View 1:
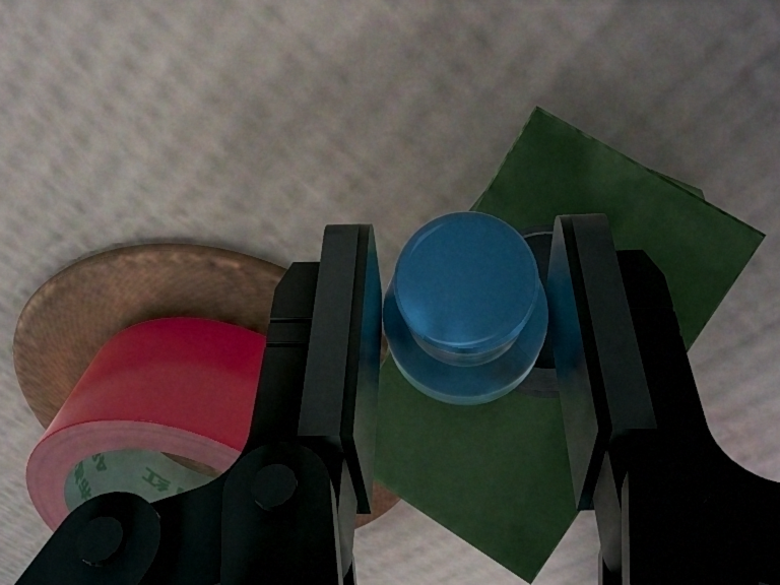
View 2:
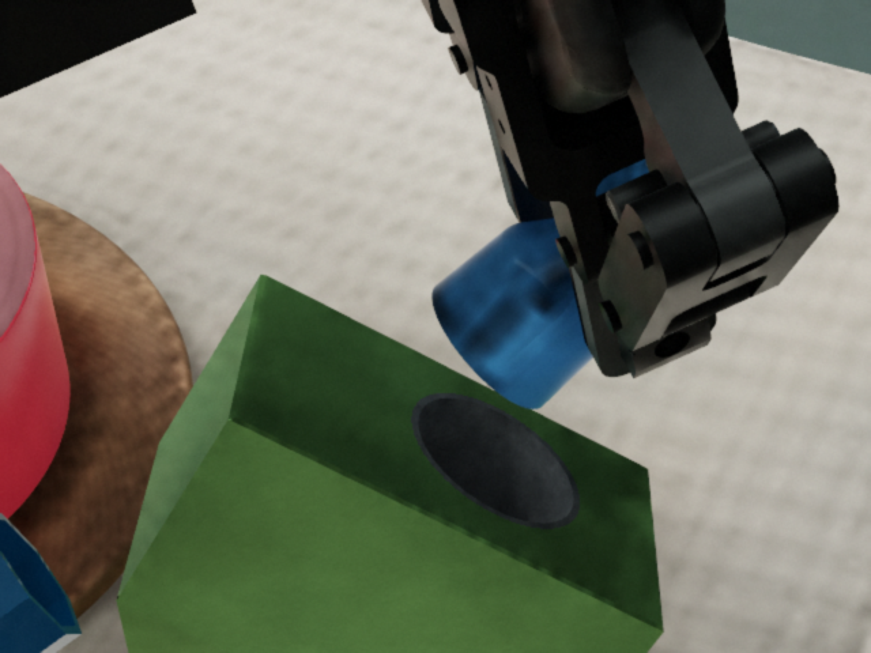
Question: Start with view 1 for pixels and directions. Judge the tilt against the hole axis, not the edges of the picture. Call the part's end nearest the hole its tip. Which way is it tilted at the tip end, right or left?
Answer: left

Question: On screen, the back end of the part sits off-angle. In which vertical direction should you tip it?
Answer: Down

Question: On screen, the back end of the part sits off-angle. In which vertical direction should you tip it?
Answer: Down

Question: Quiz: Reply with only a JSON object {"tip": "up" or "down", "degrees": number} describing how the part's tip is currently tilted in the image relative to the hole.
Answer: {"tip": "down", "degrees": 14}

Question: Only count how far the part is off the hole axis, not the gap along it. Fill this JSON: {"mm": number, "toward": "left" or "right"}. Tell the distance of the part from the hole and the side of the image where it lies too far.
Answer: {"mm": 15.3, "toward": "left"}

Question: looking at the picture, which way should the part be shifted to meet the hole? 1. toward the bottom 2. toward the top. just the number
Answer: 2
